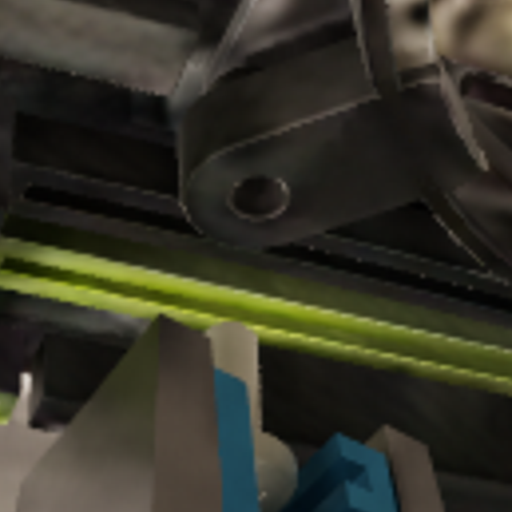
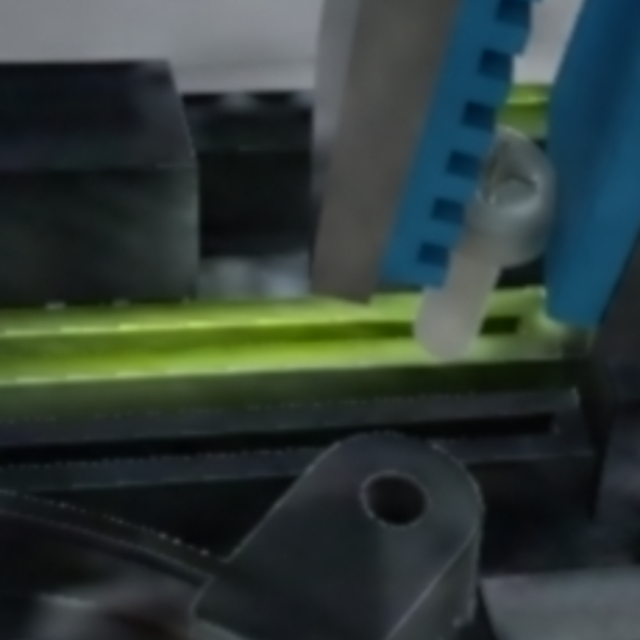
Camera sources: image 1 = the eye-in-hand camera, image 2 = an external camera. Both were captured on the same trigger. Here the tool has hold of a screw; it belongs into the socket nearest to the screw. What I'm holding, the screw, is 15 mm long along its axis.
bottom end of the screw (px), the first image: (229, 338)
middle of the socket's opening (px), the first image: (259, 198)
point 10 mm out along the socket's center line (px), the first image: (270, 300)
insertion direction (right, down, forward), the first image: [0.03, -0.79, 0.61]
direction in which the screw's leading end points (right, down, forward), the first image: [0.09, -0.69, 0.72]
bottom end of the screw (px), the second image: (442, 337)
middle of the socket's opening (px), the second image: (395, 499)
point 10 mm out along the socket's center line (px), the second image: (405, 392)
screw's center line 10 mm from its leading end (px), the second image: (476, 231)
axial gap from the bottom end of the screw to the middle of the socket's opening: 13 mm
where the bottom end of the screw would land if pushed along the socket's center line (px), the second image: (427, 475)
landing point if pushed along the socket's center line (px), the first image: (218, 206)
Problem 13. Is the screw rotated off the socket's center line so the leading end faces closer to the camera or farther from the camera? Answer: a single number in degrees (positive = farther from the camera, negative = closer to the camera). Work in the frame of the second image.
5.2
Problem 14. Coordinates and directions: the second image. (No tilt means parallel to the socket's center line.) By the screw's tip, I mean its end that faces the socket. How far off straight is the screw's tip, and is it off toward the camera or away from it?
5.2°, away from the camera
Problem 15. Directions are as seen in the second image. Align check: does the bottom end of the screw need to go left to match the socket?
yes
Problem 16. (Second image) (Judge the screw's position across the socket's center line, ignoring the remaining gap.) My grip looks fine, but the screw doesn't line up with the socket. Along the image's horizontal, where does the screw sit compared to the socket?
To the right of it.
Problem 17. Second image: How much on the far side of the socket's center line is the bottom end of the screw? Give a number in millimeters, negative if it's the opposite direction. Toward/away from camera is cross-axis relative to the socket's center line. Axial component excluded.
2
